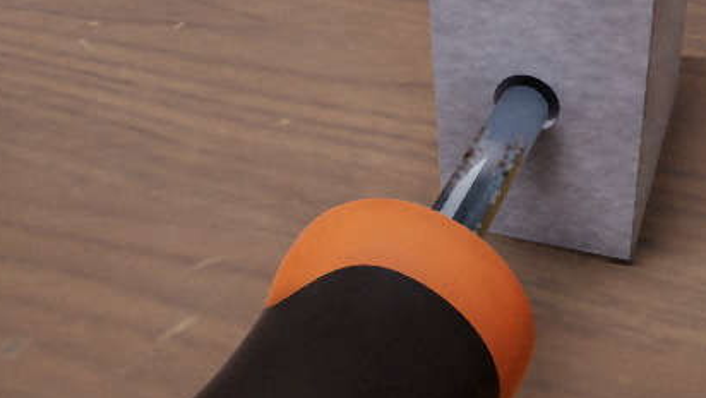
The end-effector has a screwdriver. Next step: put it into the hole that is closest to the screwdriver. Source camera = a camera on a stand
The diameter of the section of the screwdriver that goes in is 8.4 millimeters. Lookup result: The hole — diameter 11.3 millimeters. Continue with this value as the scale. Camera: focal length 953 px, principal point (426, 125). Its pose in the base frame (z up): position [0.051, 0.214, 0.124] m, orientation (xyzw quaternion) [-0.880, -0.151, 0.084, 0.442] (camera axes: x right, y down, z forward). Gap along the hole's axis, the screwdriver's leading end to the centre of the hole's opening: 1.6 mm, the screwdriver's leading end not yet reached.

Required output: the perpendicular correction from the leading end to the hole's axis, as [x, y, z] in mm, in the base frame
[-0.1, 0.0, -0.4]
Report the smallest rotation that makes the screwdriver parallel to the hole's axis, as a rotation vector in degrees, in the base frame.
[4, 0, 1]
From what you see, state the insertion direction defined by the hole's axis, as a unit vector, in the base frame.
[0.00, 1.00, 0.00]
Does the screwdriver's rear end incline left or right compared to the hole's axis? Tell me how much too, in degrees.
left, 2 deg
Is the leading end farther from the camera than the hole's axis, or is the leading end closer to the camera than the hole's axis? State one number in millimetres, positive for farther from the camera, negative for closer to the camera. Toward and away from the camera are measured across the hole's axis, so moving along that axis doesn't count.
-0.4
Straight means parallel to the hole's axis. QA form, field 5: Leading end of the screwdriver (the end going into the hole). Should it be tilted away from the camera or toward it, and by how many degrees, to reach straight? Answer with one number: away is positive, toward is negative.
-3°
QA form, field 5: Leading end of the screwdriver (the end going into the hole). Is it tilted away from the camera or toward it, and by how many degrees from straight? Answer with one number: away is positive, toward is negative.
3°
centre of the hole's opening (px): (526, 103)
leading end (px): (524, 107)
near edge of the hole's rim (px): (538, 78)
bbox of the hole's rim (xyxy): [493, 74, 559, 131]
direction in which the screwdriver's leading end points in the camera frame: [0.36, -0.51, 0.78]
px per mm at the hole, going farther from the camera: 4.8
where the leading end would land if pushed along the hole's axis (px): (526, 101)
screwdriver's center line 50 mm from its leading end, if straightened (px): (420, 325)
